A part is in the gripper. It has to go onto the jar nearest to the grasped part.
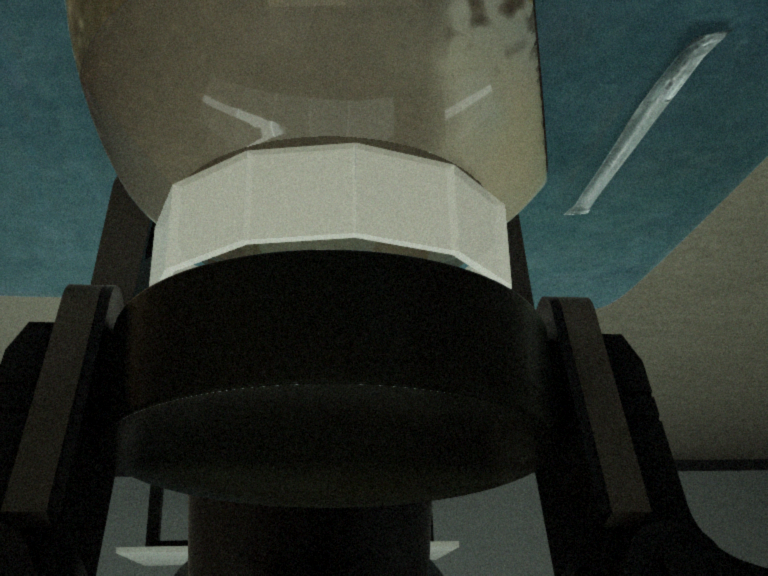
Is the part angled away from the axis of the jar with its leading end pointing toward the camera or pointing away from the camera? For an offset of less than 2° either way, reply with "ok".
Away

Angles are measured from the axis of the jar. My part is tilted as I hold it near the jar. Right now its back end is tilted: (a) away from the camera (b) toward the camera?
b

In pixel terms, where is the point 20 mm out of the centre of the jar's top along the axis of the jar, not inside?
(333, 436)

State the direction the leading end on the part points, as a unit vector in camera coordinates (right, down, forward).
[-0.02, -0.89, 0.45]

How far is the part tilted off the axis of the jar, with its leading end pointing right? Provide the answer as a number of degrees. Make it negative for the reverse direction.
1

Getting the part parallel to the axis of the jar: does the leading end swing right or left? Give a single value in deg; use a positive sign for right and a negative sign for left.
-1

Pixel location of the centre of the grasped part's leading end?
(333, 352)

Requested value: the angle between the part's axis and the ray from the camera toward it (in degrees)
68

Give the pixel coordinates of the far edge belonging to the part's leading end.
(333, 417)

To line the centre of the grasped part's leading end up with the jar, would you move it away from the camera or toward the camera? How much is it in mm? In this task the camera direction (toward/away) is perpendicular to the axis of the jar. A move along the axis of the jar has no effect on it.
3.6 mm away

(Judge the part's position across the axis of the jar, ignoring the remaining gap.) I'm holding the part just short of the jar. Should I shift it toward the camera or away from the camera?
I should shift it away from the camera.

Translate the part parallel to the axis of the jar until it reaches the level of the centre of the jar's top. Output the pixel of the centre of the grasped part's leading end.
(333, 306)

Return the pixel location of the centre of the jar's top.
(333, 314)
